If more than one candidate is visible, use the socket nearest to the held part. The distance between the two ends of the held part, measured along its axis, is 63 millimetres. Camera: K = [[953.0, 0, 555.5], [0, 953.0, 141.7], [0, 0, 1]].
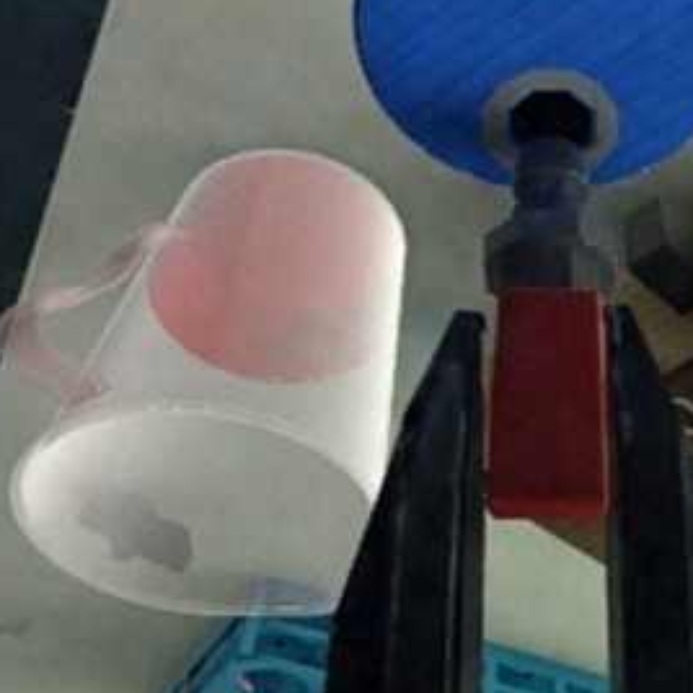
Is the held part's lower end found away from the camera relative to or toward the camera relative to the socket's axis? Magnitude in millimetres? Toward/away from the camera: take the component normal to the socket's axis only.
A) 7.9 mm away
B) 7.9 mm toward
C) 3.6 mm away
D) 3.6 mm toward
C
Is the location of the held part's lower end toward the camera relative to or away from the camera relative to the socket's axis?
away
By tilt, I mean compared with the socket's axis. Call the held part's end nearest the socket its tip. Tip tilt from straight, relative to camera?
10° toward the camera.
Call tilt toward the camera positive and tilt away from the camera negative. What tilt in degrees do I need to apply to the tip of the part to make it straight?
-10°
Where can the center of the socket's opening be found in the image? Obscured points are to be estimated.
(550, 127)
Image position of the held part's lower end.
(551, 155)
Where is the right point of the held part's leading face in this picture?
(583, 155)
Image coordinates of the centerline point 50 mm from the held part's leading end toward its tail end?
(548, 448)
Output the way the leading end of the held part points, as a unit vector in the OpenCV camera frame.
[0.00, -0.72, 0.69]
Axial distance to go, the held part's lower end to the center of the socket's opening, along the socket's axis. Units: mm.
2.8 mm
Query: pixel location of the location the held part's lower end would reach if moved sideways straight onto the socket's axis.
(550, 137)
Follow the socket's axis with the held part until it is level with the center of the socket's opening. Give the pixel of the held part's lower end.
(551, 145)
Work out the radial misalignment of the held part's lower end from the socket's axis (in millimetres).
3.7 mm
